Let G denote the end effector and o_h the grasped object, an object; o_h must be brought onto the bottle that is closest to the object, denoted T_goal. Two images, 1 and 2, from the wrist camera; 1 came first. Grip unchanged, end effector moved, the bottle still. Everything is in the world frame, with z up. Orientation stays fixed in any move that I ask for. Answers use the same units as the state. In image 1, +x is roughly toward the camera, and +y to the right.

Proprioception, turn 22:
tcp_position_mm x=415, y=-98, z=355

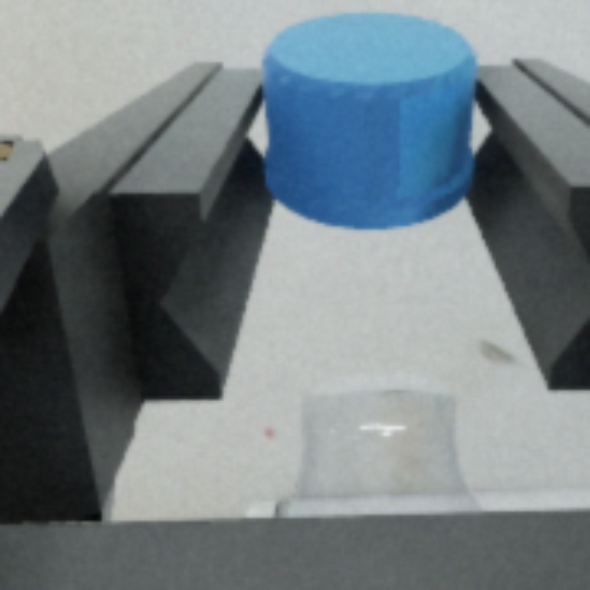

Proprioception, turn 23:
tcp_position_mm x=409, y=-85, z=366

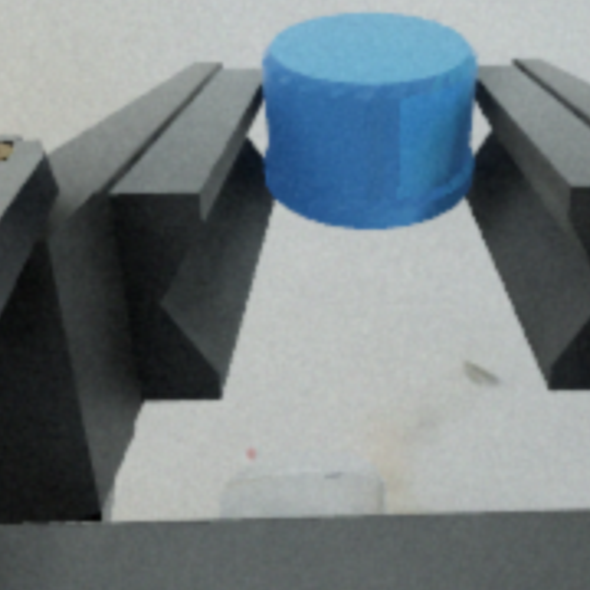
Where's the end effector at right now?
x=409, y=-85, z=366

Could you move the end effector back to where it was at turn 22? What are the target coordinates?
x=415, y=-98, z=355
